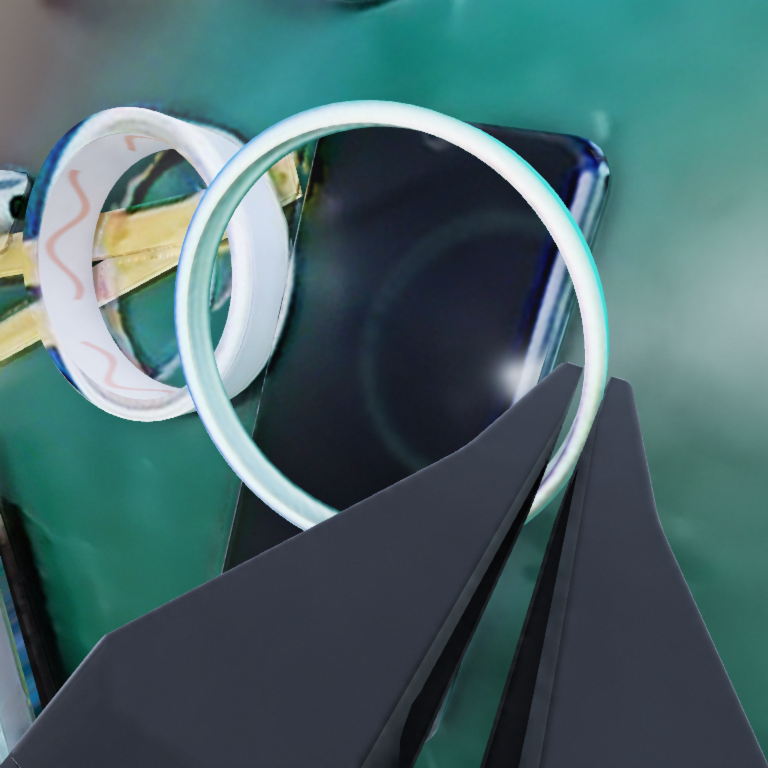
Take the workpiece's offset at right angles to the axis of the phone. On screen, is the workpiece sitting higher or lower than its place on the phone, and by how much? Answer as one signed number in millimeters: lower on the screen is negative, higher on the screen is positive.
+18.0 mm
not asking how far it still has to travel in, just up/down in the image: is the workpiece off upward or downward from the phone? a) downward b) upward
b
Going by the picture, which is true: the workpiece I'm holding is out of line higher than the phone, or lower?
higher
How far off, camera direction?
22.2 mm too close to the camera.
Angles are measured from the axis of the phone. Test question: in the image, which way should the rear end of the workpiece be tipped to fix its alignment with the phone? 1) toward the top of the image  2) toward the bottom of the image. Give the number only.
1
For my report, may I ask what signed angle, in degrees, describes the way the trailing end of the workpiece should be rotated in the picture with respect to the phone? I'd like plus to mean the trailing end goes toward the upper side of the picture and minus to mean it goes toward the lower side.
+14°
